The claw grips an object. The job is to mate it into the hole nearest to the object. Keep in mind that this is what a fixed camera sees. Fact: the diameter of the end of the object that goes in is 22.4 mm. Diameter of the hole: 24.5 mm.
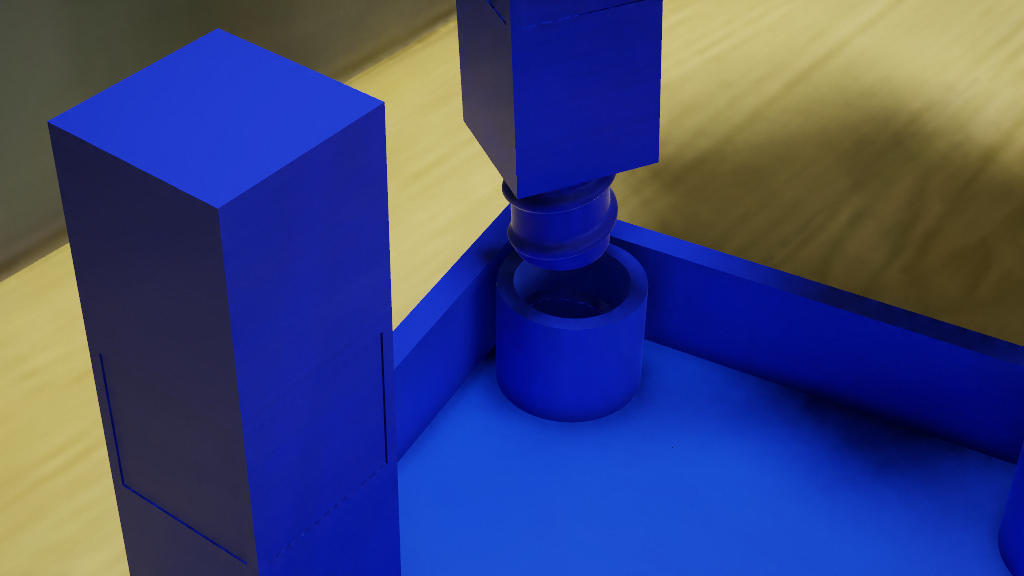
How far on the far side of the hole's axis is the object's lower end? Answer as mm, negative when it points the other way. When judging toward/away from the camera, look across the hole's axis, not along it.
2.6

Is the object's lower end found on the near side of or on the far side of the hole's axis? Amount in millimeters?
Far side, 2.6 mm

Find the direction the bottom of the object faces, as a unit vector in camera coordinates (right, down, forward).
[0.03, 0.77, 0.63]

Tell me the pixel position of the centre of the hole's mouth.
[572, 281]

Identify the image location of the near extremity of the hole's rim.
[570, 318]

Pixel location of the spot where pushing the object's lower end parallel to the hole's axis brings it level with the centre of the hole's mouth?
[558, 272]

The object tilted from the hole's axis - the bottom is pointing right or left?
Right

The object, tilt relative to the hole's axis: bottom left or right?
Right

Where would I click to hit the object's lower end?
[560, 241]

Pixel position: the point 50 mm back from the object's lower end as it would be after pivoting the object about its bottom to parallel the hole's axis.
[568, 28]

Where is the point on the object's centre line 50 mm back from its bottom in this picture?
[555, 30]

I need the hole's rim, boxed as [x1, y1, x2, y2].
[513, 246, 630, 318]

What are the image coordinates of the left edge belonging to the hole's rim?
[513, 278]

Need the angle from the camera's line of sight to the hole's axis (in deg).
51.9°
